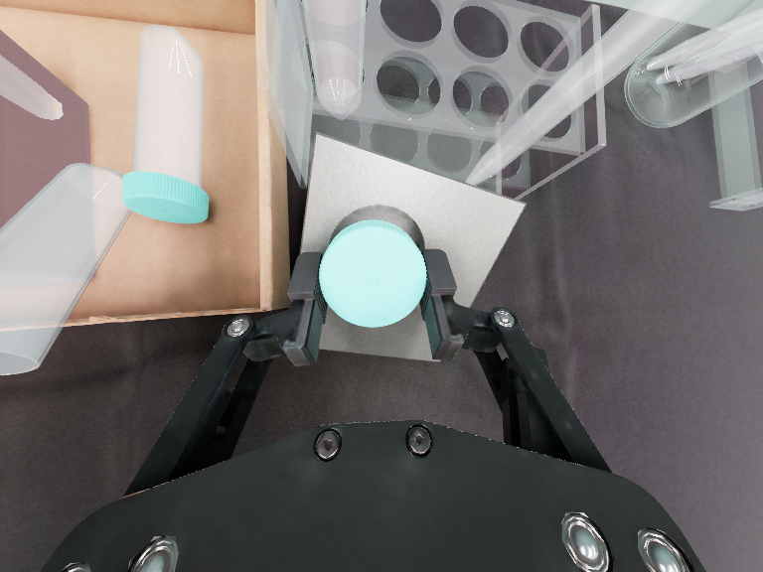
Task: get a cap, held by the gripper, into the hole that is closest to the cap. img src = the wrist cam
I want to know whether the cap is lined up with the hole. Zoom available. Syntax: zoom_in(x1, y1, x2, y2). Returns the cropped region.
zoom_in(220, 100, 440, 320)
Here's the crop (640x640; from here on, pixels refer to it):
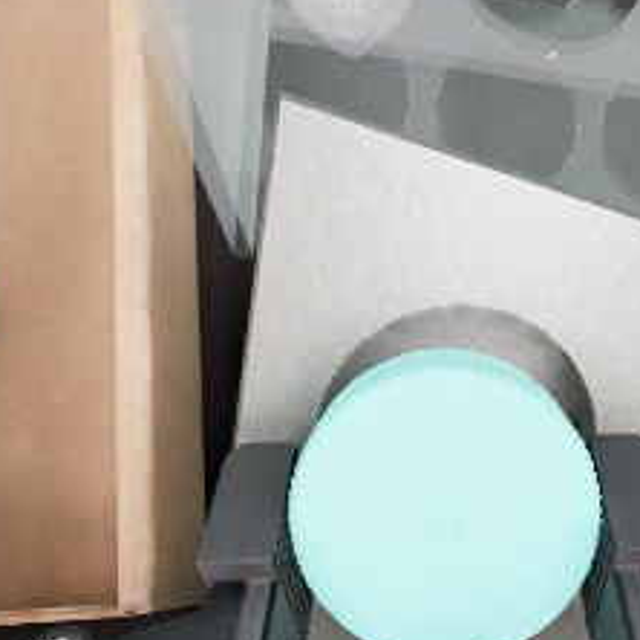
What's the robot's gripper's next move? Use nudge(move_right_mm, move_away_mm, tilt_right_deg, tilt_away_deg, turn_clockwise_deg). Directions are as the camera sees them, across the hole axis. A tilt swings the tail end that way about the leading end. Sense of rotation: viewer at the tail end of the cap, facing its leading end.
nudge(3.2, 0.3, 3, 9, 0)
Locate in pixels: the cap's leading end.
[445, 494]
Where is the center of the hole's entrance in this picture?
[458, 453]
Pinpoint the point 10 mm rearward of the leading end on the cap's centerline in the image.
[446, 520]
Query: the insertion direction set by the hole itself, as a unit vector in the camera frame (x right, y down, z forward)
[-0.13, -0.48, 0.87]
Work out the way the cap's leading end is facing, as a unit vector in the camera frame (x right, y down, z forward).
[-0.05, -0.35, 0.93]
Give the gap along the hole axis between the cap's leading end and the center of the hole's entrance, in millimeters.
12 mm
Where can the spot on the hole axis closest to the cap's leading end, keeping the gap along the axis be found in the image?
[470, 489]
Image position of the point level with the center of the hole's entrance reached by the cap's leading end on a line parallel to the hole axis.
[436, 458]
